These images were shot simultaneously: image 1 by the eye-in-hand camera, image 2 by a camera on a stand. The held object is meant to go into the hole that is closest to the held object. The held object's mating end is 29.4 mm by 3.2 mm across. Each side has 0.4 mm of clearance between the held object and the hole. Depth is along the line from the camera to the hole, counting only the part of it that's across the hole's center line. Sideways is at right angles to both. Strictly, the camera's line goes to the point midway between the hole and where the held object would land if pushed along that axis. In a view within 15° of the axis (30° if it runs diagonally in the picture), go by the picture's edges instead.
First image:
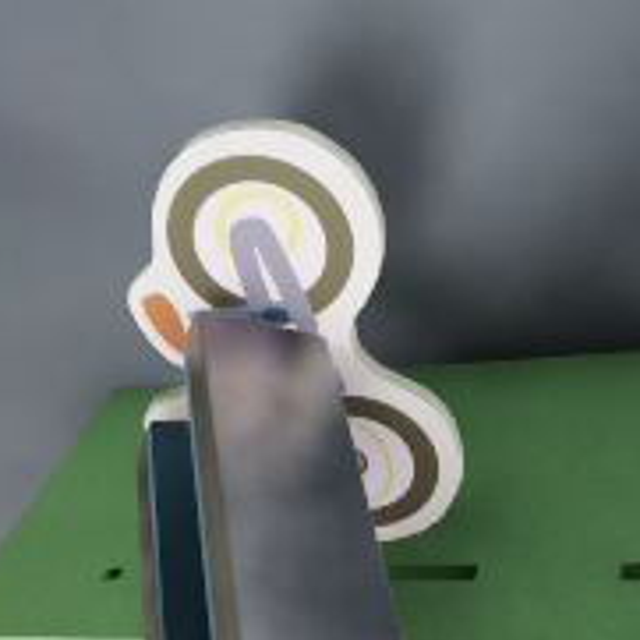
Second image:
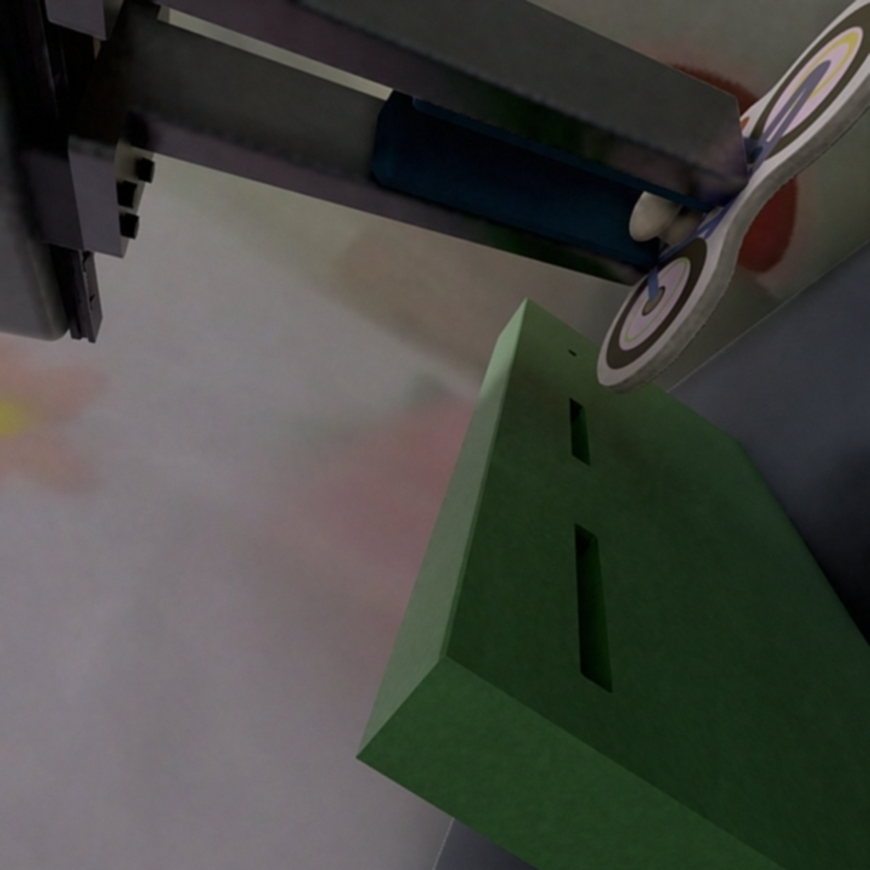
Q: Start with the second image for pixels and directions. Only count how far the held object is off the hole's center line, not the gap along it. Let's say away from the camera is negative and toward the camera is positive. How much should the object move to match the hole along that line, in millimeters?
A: -3.2 mm
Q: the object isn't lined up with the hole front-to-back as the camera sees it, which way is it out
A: forward, toward the camera
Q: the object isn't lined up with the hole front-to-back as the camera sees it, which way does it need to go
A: back, away from the camera
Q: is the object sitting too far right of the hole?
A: no
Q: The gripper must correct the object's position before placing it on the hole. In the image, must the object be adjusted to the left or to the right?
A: To the right
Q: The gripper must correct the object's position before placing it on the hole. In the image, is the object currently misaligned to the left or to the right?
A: To the left
